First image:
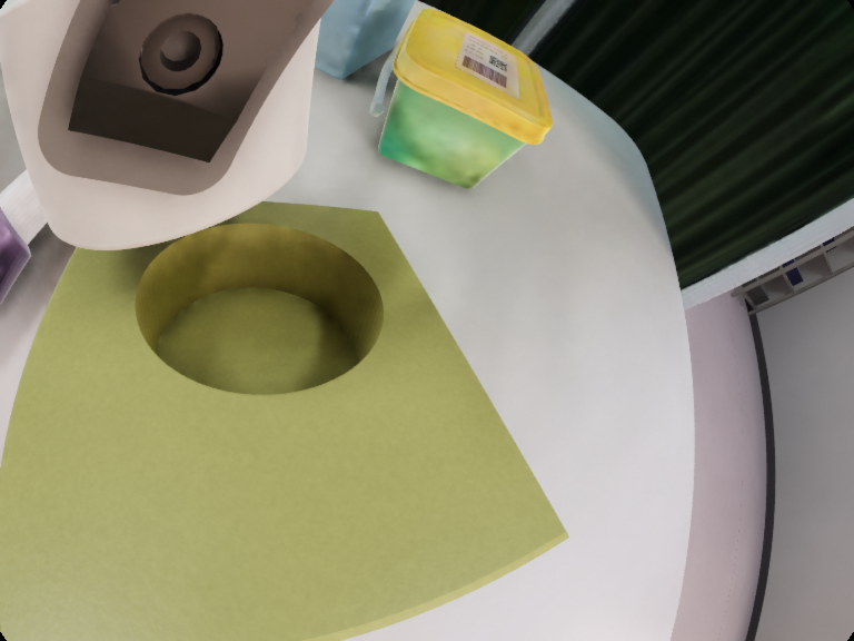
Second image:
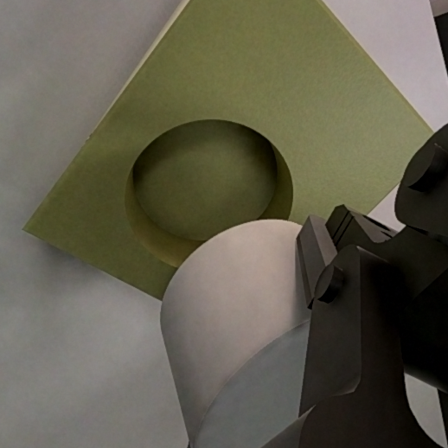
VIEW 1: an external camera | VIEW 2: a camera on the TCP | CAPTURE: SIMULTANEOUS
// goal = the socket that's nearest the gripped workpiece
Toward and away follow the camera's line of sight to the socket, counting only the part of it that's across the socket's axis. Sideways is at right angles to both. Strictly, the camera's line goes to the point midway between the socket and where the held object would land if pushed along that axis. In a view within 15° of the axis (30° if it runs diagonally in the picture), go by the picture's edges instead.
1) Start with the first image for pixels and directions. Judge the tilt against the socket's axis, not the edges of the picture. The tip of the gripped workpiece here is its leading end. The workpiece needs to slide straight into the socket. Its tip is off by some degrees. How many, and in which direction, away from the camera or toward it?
7 degrees, away from the camera.
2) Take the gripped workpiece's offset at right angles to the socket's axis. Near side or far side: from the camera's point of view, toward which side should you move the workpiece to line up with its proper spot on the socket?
Near side
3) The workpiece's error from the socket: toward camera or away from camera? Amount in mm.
Away from camera, 11.3 mm.
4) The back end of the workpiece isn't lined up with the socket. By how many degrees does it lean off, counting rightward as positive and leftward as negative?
-10°
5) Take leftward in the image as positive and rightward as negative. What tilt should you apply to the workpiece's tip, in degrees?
10°
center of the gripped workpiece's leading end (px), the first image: [172, 160]
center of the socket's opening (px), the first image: [261, 287]
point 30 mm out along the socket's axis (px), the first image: [280, 149]
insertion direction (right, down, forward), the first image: [-0.35, 0.72, 0.60]
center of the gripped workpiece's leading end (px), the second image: [250, 297]
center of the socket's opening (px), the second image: [212, 203]
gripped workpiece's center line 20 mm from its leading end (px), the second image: [280, 347]
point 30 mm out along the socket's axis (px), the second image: [222, 253]
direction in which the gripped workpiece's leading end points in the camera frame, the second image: [-0.39, -0.42, 0.82]
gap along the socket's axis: 23.0 mm
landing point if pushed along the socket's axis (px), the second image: [239, 255]
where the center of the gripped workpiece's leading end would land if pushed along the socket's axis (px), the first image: [173, 258]
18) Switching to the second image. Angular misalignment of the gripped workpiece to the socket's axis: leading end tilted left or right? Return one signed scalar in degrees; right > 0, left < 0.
-12
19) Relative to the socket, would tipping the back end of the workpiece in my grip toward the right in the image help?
No
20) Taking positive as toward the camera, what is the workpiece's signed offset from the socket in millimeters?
-22.5 mm
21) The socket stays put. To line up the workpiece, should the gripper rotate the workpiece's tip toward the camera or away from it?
Rotate the tip 4° away from the camera.
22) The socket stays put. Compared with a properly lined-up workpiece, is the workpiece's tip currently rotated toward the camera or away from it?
The tip is rotated 4° toward the camera.
